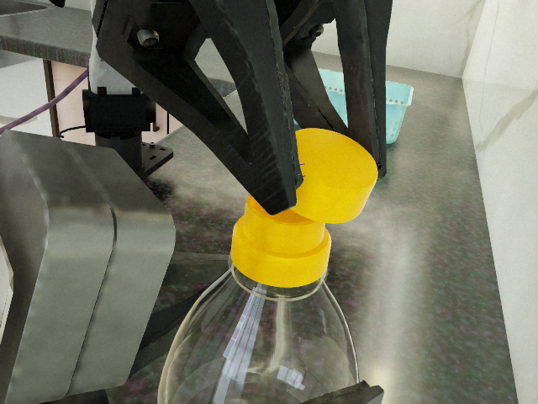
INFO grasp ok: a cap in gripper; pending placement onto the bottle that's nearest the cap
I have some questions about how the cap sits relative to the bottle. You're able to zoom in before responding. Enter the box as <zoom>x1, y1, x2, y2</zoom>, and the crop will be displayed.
<zoom>170, 50, 420, 300</zoom>
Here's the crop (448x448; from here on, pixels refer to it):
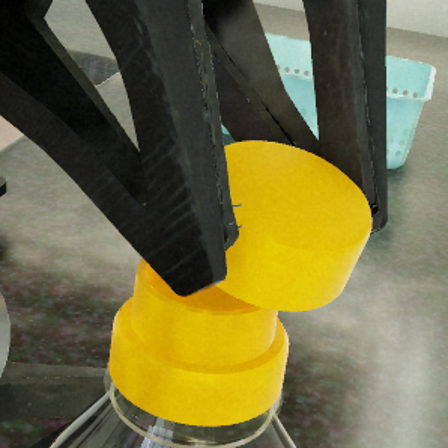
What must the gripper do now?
Tilt the cap's top 9° left and 11° away from the camera, pivoting on its bottom. Shift the cap 9 mm left and 1 mm towards the camera. Then slide it straight on.
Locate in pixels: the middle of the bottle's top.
(209, 273)
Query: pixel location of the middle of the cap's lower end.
(265, 250)
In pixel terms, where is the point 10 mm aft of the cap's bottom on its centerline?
(283, 204)
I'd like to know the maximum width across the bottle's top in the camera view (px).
145
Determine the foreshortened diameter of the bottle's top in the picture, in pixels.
72
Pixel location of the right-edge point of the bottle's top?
(282, 285)
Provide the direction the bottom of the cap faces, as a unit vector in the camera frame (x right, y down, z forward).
[-0.24, 0.72, 0.65]
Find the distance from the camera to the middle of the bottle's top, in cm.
14.4 cm
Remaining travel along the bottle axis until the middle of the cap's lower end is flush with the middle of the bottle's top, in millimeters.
5 mm
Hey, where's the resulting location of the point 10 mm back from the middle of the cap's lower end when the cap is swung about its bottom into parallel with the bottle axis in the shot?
(274, 196)
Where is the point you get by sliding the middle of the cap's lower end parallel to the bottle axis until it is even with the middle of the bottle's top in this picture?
(260, 277)
